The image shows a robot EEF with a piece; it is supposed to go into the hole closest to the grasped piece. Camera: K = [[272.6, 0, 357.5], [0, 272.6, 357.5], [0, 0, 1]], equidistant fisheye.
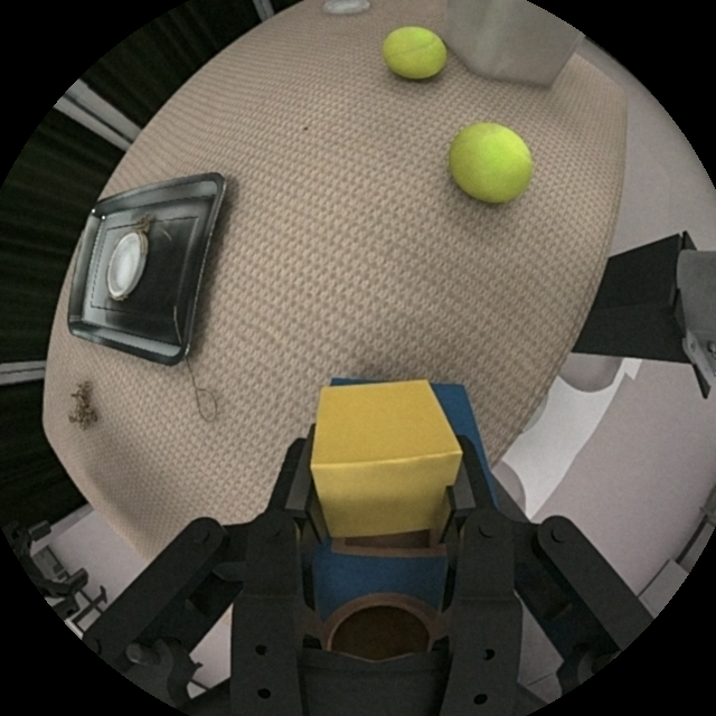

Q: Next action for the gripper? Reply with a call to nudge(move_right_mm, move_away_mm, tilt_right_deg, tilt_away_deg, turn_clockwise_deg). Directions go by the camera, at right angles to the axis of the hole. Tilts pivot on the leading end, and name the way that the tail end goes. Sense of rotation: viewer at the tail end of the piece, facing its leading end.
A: nudge(5.3, 2.3, 5, -7, 8)
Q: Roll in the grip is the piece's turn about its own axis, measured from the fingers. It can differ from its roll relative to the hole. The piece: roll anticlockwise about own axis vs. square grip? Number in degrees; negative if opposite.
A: 6.1
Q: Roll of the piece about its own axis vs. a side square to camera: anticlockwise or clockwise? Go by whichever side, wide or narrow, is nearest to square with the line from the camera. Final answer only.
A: anticlockwise
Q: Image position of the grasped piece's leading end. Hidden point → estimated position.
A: (381, 492)
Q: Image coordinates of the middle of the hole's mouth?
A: (392, 506)
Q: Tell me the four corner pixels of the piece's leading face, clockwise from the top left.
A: (332, 460), (420, 453), (441, 527), (329, 538)
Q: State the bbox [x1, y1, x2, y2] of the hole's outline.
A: [341, 468, 439, 548]
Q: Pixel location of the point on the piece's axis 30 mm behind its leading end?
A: (381, 431)
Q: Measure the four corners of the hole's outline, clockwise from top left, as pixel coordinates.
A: (352, 468), (433, 471), (439, 548), (341, 544)
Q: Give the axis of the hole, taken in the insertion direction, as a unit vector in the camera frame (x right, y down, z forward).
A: [0.00, 0.84, 0.55]
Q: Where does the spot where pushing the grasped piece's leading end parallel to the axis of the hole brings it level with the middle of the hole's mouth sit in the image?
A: (378, 509)
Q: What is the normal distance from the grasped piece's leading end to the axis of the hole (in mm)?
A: 5.7 mm
